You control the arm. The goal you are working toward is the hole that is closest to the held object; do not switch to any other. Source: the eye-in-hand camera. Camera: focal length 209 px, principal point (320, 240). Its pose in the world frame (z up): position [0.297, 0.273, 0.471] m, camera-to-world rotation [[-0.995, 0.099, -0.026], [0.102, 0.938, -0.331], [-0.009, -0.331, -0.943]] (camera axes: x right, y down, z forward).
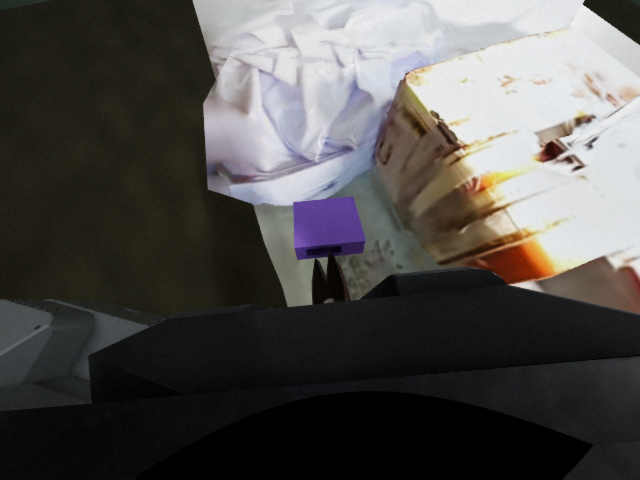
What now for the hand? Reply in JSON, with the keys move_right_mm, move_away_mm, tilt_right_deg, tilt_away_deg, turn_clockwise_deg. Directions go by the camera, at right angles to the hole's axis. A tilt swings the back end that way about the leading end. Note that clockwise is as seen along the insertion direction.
{"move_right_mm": 0.1, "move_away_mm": -0.4, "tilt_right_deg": 0, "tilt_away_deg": 0, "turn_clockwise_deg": 30}
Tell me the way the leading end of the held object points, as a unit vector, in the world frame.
[0.01, -0.95, -0.32]
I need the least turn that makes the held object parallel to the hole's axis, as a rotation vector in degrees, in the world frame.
[0, 0, 0]
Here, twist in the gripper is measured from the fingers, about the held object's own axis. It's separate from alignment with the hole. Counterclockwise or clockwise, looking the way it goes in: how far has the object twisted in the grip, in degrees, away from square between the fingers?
counterclockwise, 27 degrees
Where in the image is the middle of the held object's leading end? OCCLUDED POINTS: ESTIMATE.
(324, 255)
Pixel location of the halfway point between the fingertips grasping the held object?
(331, 325)
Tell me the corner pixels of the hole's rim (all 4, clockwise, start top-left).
(305, 249), (341, 245), (341, 252), (306, 255)
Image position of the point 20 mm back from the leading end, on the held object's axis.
(328, 283)
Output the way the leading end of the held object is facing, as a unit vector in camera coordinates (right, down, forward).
[-0.10, -0.78, 0.62]
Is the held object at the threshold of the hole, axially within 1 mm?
no
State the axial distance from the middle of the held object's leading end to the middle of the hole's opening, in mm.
3.7
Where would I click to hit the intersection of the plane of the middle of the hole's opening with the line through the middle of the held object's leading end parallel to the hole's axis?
(323, 251)
